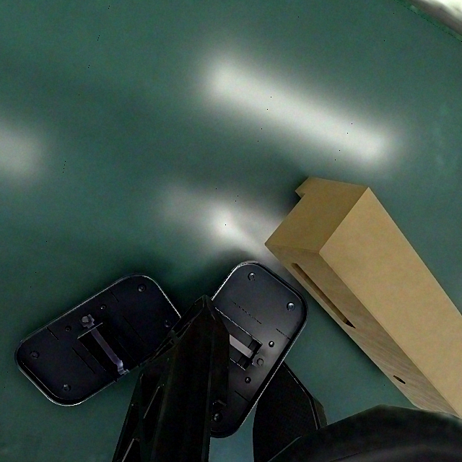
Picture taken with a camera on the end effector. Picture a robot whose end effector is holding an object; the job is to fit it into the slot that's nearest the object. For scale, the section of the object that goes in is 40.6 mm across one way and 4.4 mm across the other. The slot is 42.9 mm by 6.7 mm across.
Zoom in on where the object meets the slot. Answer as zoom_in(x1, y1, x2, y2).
zoom_in(170, 170, 430, 430)
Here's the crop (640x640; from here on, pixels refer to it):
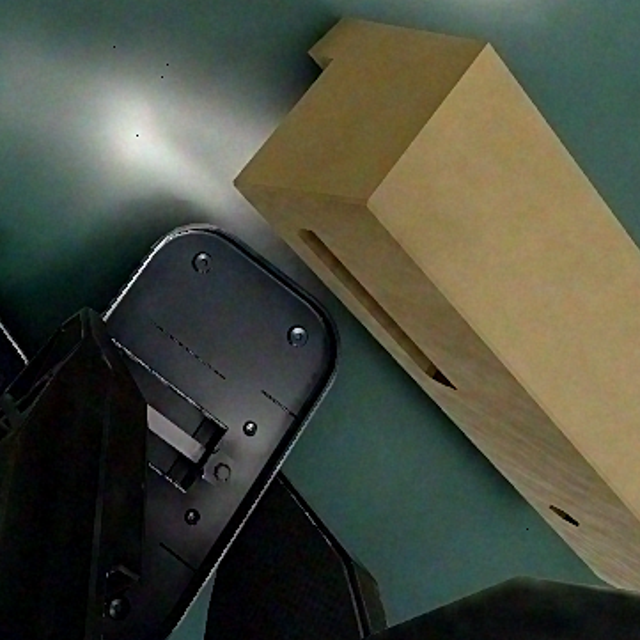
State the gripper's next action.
Swing the object's back end 3° to the left, pivoting on its leading end. Twist it 21° clockwise, as seen from its back end. Move the object 18.5 mm to the right and 8.9 mm toward the viewer. Then push it straight in.
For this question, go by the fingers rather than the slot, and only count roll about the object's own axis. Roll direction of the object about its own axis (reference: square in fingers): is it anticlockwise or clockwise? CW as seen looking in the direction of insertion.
anticlockwise
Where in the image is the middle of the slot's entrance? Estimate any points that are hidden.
(375, 310)
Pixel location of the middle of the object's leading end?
(272, 267)
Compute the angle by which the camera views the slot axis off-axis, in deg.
74
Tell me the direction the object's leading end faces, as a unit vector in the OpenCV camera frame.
[0.59, -0.76, 0.27]
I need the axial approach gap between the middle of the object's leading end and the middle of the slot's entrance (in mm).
2.8
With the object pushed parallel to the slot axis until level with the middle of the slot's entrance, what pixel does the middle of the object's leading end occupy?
(282, 256)
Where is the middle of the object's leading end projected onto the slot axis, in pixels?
(366, 323)
